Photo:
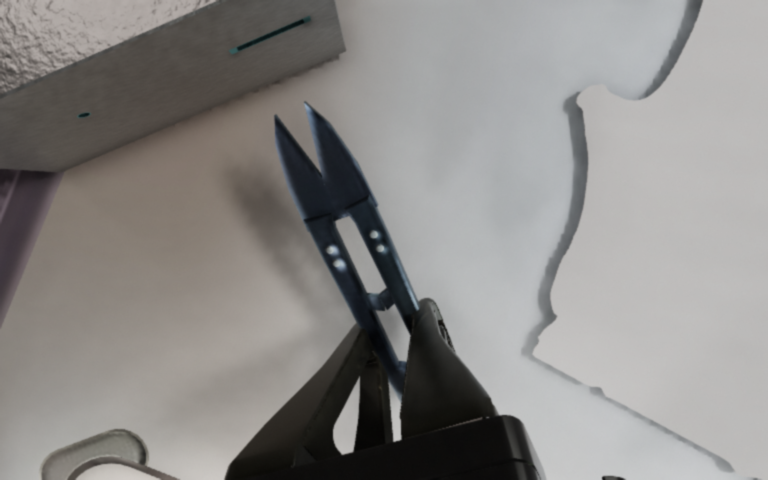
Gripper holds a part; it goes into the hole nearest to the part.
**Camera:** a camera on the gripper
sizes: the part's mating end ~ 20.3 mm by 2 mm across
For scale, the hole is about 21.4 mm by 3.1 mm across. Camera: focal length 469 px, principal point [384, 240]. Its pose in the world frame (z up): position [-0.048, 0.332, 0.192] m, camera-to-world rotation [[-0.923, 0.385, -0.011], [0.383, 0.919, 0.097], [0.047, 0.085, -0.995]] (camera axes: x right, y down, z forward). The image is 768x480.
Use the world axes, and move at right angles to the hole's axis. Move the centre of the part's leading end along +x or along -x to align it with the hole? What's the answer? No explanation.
-x
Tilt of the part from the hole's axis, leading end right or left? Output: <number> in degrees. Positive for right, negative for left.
-3
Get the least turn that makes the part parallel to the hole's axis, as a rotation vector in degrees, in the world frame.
[14, 0, -2]
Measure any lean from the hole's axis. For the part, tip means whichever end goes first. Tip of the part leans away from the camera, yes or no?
No
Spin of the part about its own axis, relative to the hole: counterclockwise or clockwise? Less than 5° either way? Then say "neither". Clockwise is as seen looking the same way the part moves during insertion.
counterclockwise
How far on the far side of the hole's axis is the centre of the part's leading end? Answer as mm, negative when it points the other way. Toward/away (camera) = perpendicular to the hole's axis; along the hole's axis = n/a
-5.1
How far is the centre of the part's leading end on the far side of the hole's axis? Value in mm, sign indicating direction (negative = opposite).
-5.1
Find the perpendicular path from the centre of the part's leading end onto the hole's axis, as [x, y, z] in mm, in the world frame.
[-2.8, 0.0, -5.3]
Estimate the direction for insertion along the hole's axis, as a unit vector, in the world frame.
[0.00, -1.00, 0.00]
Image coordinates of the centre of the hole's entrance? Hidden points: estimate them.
[270, 35]
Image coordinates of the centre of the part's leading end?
[289, 107]
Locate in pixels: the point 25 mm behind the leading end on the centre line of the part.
[327, 185]
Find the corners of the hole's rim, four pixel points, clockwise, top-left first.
[235, 47], [302, 19], [304, 22], [238, 51]
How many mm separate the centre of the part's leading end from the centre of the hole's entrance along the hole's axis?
22.6 mm
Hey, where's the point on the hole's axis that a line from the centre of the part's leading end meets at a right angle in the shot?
[300, 107]
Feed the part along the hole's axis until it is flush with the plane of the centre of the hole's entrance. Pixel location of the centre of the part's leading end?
[257, 32]
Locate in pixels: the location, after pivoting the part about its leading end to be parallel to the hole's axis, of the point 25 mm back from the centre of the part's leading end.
[323, 188]
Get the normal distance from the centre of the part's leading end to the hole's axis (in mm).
6.0
